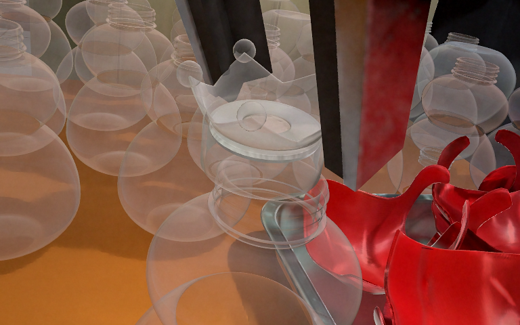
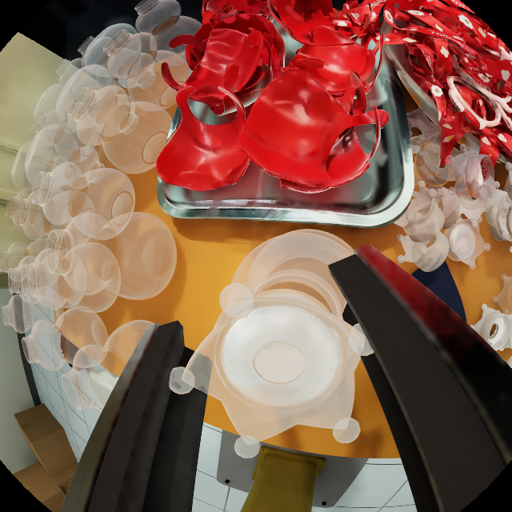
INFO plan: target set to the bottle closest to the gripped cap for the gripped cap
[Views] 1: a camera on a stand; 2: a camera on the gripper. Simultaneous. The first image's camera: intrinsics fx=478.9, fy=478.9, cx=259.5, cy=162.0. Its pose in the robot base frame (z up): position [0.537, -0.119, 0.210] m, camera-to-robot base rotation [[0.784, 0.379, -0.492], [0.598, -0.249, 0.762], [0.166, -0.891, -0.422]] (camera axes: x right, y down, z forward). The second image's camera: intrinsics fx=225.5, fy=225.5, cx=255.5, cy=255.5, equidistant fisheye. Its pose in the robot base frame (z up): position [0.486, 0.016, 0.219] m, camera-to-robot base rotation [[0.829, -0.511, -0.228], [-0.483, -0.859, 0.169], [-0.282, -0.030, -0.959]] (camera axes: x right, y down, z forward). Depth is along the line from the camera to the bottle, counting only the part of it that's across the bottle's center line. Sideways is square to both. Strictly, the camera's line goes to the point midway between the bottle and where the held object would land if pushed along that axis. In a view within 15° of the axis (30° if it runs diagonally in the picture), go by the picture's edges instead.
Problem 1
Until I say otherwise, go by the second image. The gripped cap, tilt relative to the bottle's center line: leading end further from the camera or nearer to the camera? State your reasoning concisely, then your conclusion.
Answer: Leading end at [282, 342]
30 mm back along its center line: [272, 396]
If it were straight, that would be at [259, 385]
The difference has a component of 4.2 px further from the camera
At about 3.52 px/mm, that's 4.2 / 3.52 = 1.2 mm
Its tail end leans asin(1.2 / 30) = 2° that way, so its leading end points nearer to the camera
=> Nearer
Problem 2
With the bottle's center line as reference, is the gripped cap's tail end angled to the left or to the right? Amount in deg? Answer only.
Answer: Right, 8 deg
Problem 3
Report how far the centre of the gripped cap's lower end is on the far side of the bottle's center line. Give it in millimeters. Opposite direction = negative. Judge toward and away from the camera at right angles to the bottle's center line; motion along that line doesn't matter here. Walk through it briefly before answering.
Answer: The second image: leading end at [282, 342], bottle at [287, 327]
The first image: leading end at [260, 163], bottle at [273, 174]
Let g be the gap along the axis, d the offset away from the second image's camera, and s the offset to the right in the second image
s ≈ 0.9 mm
In the second image it looks 5.5 mm out along the axis: 0.31 g + 0.95 d - 0.02 s = 5.5
In the first image it looks 2.7 mm out along the axis: 0.9 g - 0.03 d - 0.44 s = 2.7
Solving: g = 3.6 mm, d = 4.6 mm
=> 4.6
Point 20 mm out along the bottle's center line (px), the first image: [284, 117]
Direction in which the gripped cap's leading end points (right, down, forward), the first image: [-0.12, 0.83, 0.54]
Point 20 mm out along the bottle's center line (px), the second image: [276, 347]
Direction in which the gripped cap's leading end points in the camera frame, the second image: [0.18, -0.06, 0.98]
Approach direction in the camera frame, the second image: [0.28, 0.03, 0.96]
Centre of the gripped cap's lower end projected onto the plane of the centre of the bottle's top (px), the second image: [284, 339]
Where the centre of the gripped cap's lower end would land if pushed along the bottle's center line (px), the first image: [259, 173]
